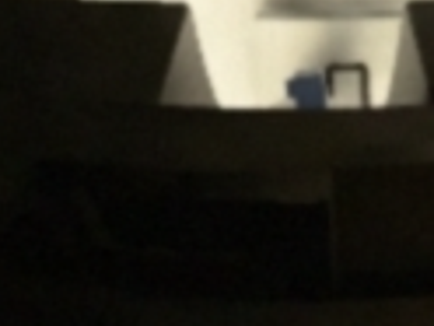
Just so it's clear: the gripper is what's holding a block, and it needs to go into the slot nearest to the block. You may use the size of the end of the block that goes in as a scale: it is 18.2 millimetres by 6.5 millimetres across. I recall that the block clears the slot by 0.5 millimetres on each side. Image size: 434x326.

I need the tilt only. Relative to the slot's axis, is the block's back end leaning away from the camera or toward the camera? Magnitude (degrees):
Can't tell exactly from this view: probably between 10.0° toward and 23.0° away. I'd look again from closer, or from another side.

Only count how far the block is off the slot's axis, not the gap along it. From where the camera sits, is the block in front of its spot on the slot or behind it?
in front

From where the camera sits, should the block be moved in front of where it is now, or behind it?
behind

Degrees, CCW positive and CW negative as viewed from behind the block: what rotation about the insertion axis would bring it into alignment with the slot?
-9.4°

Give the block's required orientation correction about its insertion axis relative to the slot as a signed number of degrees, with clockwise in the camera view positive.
9.4°

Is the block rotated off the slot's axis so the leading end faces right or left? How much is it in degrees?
Can't tell exactly from this view: probably between 23.0° left and 10.0° right. I'd look again from closer, or from another side.

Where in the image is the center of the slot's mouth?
(347, 104)

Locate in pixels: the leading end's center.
(312, 102)

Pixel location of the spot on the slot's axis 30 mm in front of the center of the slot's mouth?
(352, 152)

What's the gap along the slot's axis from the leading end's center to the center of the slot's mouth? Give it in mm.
Can't tell exactly at this size: about 0 to 18 mm. A closer look would help.

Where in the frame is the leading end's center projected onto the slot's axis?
(347, 109)

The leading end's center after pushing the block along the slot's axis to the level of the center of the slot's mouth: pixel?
(312, 96)
